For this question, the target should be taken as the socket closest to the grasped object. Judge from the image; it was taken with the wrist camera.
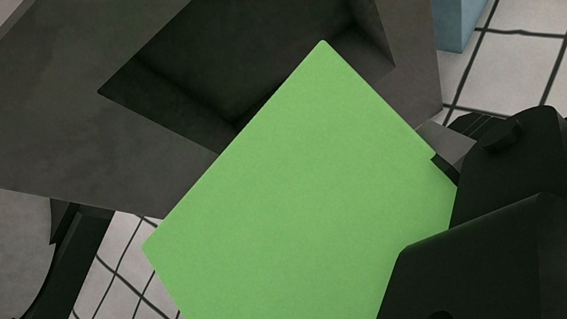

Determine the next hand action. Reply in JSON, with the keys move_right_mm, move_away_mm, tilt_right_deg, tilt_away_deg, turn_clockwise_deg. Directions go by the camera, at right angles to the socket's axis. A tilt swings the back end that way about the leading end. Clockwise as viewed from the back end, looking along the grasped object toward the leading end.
{"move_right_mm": 12.7, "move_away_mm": -13.1, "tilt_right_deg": -10, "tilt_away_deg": -12, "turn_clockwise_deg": 7}
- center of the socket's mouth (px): (279, 77)
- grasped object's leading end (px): (283, 162)
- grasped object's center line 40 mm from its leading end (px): (362, 258)
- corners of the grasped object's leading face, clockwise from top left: (321, 36), (380, 106), (267, 217), (138, 246)
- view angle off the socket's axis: 46.1°
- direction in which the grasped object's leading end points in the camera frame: [-0.62, -0.75, 0.24]
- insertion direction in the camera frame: [-0.44, -0.78, 0.44]

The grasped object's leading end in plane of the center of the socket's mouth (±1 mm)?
no
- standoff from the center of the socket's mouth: 20.8 mm
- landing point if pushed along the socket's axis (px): (260, 118)
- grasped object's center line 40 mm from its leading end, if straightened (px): (341, 270)
